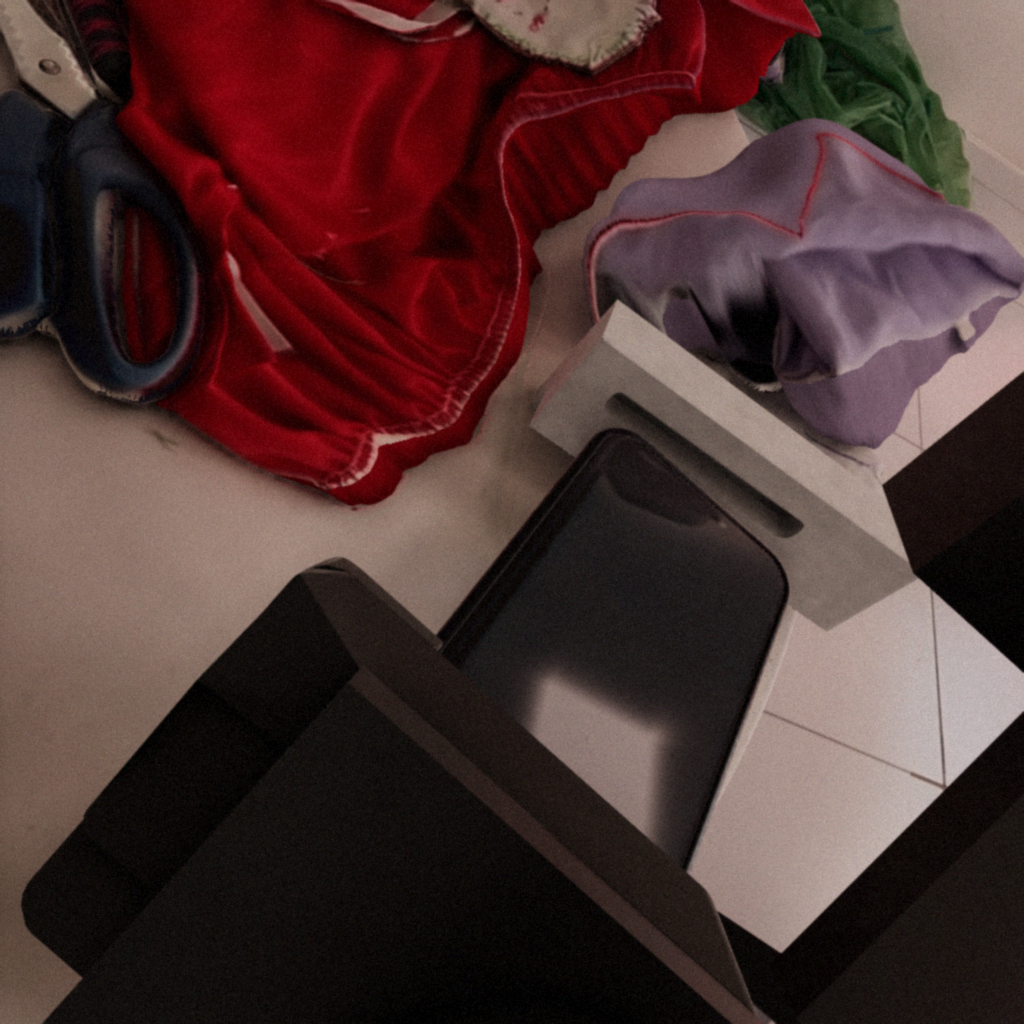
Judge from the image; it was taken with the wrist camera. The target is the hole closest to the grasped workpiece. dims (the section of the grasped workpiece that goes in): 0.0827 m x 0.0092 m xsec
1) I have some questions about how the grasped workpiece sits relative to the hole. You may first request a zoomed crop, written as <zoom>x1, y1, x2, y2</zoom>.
<zoom>410, 270, 1000, 860</zoom>
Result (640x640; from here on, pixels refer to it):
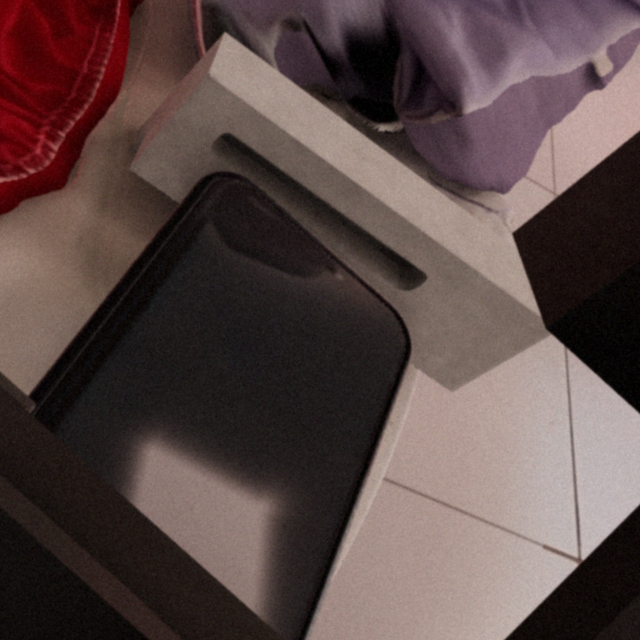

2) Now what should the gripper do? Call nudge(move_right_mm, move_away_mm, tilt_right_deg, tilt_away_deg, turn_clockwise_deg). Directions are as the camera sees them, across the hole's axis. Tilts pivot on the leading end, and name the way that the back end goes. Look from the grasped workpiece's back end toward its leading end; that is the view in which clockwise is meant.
nudge(-0.3, -1.5, 13, 0, 0)

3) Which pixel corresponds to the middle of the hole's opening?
(319, 215)

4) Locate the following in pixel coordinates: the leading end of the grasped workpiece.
(316, 247)

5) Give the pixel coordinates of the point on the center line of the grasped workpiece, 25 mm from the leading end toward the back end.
(288, 296)

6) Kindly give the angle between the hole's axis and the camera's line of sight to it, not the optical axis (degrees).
36

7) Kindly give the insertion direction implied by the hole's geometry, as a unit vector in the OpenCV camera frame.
[0.27, -0.63, 0.73]

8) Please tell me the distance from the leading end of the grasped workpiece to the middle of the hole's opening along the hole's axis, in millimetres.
14.6

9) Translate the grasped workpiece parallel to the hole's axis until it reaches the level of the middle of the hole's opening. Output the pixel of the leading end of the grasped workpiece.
(320, 219)

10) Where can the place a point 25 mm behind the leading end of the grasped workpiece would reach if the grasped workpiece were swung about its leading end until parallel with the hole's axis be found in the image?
(308, 300)
